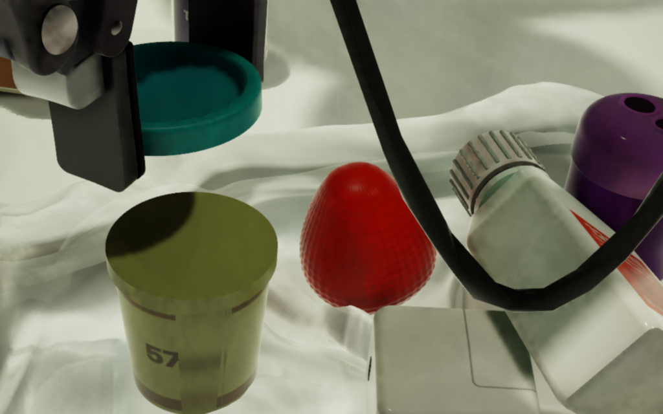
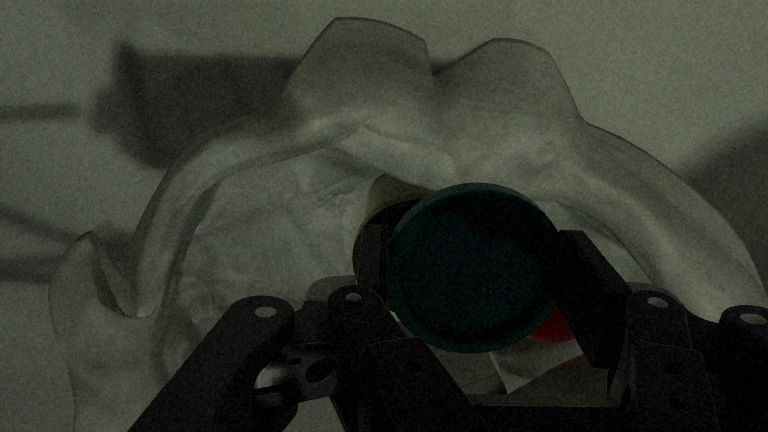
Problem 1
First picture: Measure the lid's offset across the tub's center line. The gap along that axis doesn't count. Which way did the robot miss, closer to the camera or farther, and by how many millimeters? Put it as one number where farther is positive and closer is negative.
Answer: +19.2 mm
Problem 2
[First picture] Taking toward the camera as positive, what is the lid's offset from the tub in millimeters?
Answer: -19.2 mm
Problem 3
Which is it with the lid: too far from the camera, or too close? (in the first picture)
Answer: Too far from the camera, 19.2 mm.
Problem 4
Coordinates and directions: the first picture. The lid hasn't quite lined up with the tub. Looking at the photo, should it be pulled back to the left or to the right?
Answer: It should be pulled back to the right.
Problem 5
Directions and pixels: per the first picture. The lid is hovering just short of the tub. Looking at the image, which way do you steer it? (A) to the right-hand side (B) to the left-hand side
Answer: A
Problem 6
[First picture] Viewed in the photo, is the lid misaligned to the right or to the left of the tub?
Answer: Left
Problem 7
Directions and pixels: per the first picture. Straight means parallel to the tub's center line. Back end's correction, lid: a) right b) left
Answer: a
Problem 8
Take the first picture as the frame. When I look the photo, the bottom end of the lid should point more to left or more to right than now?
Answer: left
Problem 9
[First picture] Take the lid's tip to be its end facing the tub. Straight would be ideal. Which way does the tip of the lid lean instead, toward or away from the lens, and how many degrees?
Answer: Toward the lens, 2°
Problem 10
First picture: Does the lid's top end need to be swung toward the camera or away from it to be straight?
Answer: The top end needs to be swung toward the camera.
